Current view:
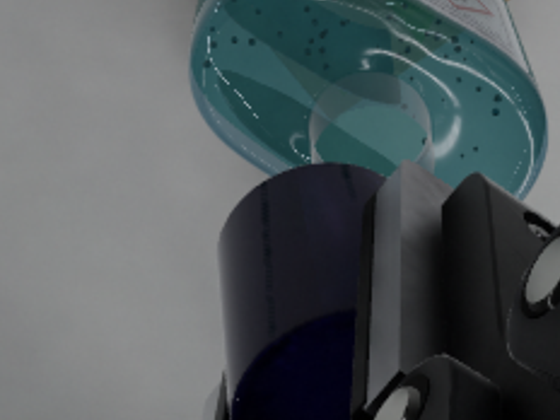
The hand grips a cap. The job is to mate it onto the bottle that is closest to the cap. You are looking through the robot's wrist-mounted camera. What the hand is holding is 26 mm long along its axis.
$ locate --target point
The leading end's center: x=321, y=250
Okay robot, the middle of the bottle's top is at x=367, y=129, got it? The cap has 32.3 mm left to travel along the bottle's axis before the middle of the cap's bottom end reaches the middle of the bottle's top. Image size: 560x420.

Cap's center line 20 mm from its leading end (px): x=346, y=370
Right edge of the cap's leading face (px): x=424, y=236
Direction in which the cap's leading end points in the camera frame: [-0.16, -0.42, 0.89]
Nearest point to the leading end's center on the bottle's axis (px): x=381, y=259
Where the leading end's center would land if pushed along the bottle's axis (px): x=316, y=120
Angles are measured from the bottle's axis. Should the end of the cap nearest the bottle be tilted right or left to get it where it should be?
right
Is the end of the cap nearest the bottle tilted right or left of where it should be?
left
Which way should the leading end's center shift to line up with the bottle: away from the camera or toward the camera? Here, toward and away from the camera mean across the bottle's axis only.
Away
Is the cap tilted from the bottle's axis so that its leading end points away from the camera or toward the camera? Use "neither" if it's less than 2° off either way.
Toward
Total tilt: 7.6°
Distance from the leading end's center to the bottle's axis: 0.66 cm
